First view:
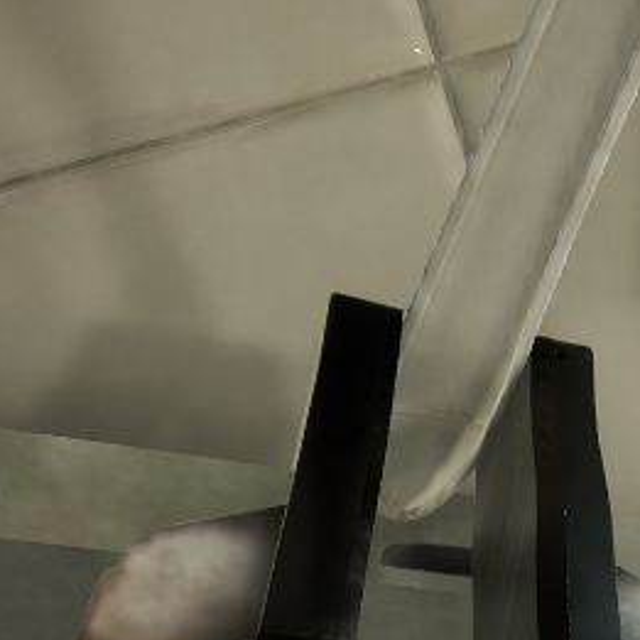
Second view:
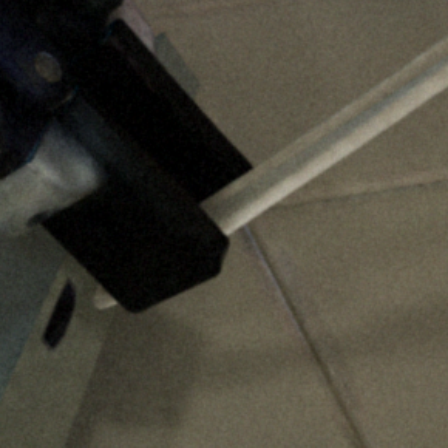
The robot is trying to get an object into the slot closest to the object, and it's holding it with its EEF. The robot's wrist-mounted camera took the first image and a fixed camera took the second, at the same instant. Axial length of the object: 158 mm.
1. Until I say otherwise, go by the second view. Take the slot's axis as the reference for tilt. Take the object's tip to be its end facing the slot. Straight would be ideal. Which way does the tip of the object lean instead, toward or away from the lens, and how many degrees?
Away from the lens, 8°

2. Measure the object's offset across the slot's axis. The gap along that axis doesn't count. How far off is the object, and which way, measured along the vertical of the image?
0.9 mm toward the top

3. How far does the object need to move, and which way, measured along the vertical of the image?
0.9 mm toward the bottom

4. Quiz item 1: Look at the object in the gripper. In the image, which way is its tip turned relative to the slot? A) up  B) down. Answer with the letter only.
B

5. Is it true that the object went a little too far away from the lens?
Yes

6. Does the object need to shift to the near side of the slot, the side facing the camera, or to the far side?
near
